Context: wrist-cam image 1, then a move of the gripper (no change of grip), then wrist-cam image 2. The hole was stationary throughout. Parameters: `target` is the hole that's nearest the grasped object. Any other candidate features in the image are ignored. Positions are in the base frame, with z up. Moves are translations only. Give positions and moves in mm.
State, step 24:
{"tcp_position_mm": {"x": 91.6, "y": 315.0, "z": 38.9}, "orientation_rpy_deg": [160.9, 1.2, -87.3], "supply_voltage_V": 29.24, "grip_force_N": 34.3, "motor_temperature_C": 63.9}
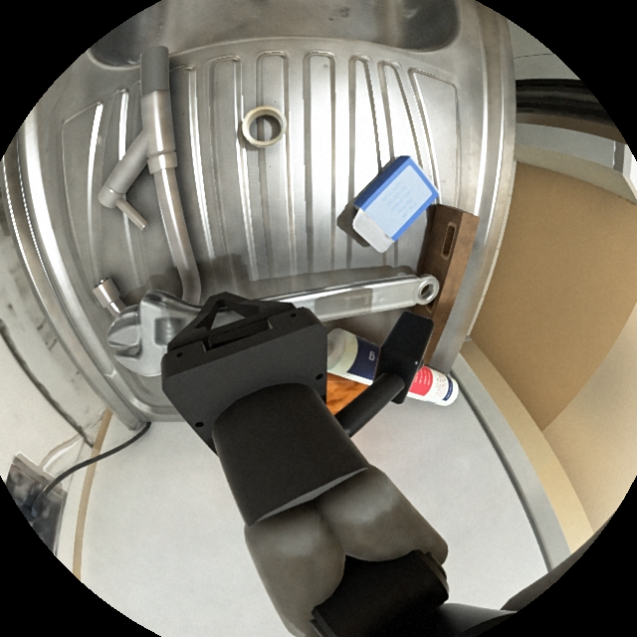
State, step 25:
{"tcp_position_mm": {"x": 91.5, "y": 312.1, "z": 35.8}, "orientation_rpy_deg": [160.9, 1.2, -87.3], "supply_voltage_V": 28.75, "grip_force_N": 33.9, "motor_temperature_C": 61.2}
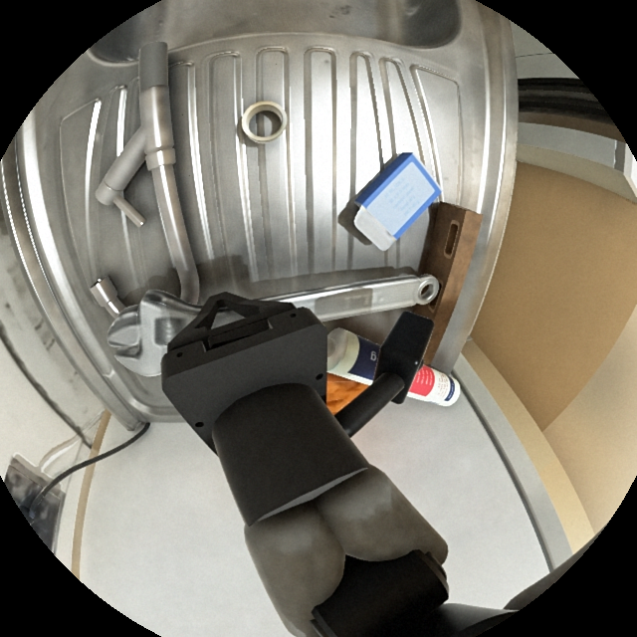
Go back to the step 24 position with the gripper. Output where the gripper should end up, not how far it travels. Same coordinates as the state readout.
{"x": 91.6, "y": 315.0, "z": 38.9}
